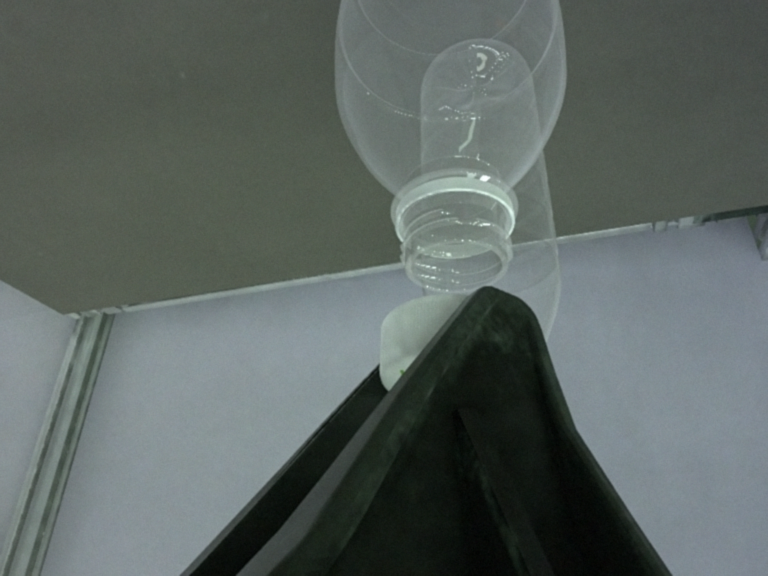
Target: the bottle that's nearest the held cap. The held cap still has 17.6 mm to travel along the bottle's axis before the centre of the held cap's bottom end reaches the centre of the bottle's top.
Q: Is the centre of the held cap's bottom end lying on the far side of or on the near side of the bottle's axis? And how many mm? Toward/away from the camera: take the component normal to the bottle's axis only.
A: 2 mm to the near side
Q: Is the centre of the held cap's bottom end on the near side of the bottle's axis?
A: yes
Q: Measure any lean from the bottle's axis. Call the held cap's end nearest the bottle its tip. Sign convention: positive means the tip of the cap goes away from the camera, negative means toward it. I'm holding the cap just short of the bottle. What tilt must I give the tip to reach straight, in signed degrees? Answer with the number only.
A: -7
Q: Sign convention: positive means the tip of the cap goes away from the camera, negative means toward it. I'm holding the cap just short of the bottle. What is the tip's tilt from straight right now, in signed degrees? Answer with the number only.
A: 7
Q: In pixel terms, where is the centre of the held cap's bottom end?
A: [448, 332]
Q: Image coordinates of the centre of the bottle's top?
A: [456, 268]
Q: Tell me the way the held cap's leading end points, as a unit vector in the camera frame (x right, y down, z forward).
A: [0.05, -0.81, 0.59]
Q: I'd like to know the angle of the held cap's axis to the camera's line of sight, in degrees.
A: 58
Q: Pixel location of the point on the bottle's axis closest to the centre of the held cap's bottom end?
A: [458, 335]
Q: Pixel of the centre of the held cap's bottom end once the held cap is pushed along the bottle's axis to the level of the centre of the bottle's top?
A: [446, 265]
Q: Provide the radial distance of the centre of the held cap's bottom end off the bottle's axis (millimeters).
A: 3
